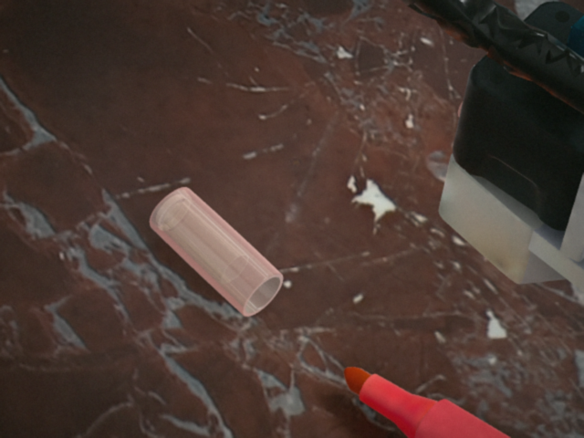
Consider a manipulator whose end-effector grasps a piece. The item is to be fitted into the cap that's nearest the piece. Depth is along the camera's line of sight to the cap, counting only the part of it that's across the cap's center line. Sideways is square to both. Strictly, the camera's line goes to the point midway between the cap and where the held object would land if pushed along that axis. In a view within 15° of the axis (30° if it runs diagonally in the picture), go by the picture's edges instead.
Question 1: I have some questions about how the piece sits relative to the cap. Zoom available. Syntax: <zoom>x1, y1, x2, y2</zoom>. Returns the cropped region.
<zoom>170, 158, 450, 438</zoom>
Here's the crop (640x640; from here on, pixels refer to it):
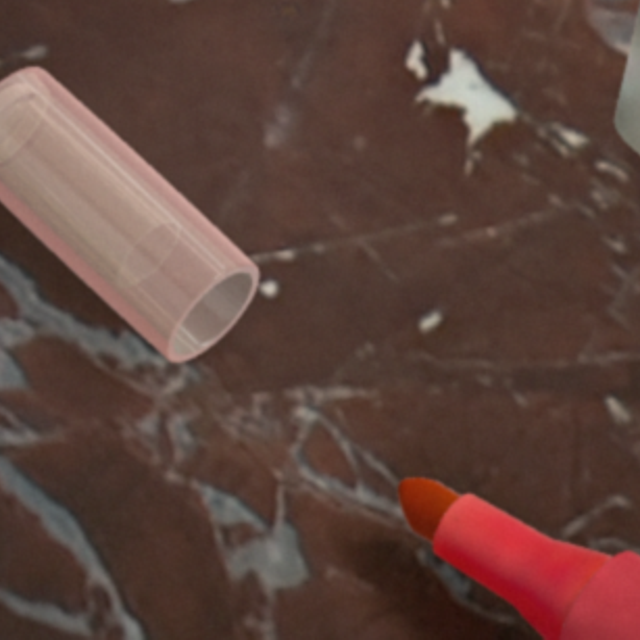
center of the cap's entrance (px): (213, 313)

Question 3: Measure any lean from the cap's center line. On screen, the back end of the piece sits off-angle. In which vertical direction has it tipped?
Up
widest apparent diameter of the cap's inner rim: 101 px
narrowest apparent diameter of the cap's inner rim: 37 px

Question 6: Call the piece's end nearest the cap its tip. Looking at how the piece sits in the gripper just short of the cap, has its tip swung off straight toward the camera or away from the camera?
Its tip has swung 5° away from the camera.

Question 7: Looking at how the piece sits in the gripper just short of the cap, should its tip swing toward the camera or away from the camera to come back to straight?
Its tip should swing 5° toward the camera.
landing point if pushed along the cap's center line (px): (211, 316)
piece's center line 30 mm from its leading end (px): (625, 628)
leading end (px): (402, 492)
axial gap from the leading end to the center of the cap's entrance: 30 mm
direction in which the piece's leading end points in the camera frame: [-0.78, -0.45, 0.44]
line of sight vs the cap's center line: 69°
